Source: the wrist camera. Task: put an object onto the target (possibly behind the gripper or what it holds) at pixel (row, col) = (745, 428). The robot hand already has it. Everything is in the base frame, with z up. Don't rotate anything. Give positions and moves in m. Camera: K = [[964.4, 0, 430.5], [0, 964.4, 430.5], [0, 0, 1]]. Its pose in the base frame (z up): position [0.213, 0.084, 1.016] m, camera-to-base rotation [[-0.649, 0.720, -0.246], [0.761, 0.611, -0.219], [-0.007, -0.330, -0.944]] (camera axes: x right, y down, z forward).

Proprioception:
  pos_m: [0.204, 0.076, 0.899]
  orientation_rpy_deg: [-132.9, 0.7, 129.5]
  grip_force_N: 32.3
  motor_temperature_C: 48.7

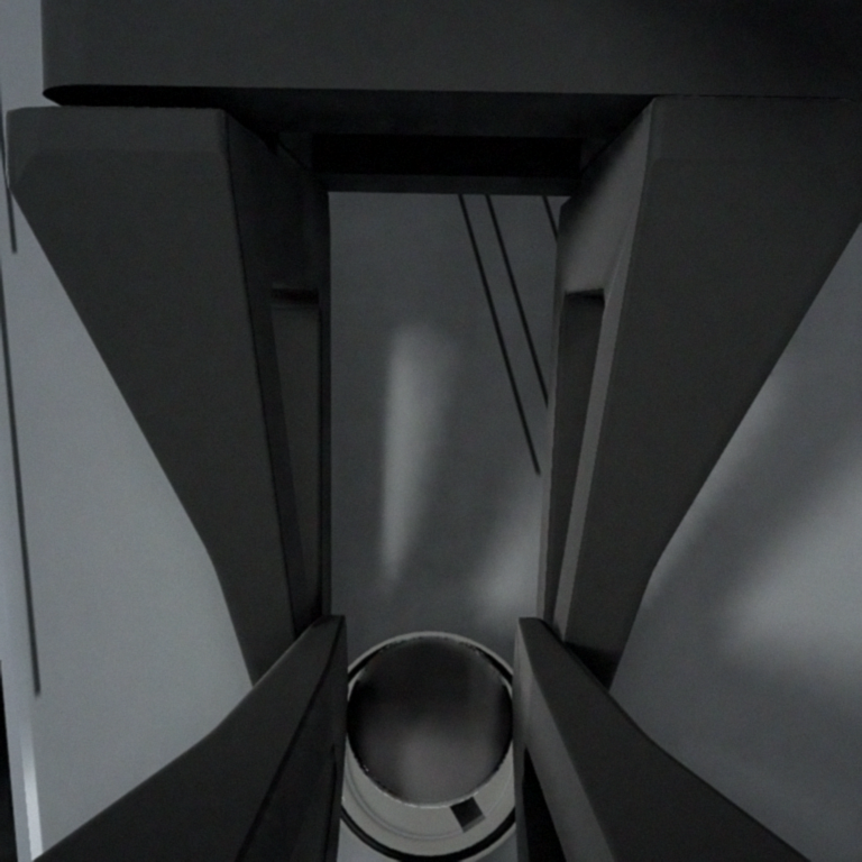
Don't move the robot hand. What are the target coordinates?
[0.204, 0.076, 0.899]
